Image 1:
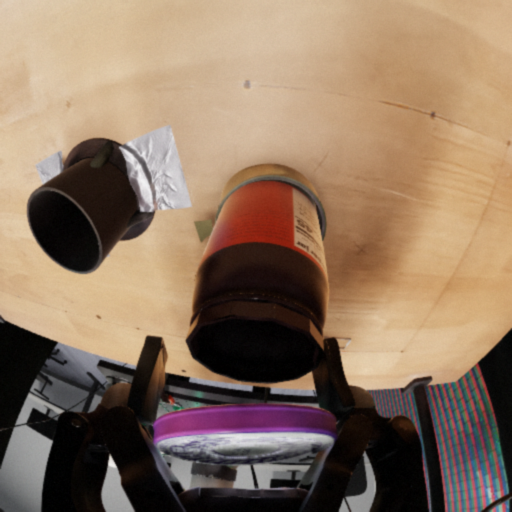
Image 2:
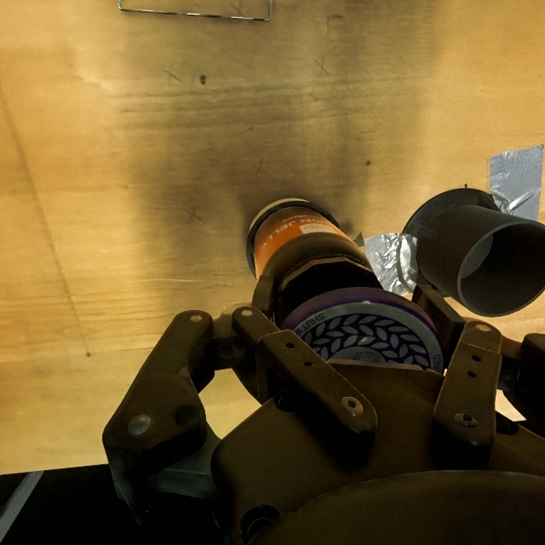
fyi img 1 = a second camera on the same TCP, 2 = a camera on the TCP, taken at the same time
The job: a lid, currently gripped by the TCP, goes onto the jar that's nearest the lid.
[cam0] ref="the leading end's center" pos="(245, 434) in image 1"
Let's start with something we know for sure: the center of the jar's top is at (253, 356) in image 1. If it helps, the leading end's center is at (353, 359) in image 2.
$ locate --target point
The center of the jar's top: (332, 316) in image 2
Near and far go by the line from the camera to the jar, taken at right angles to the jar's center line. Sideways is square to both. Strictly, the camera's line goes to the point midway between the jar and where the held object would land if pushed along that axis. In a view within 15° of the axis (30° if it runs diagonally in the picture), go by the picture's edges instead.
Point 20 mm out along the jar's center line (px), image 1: (248, 399)
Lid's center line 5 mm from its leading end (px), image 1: (245, 446)
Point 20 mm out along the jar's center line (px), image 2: (343, 338)
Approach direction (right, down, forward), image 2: [-0.09, -0.36, 0.93]
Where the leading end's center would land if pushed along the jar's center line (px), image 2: (330, 317)
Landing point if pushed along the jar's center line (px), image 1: (254, 356)

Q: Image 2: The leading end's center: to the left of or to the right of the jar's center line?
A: Left
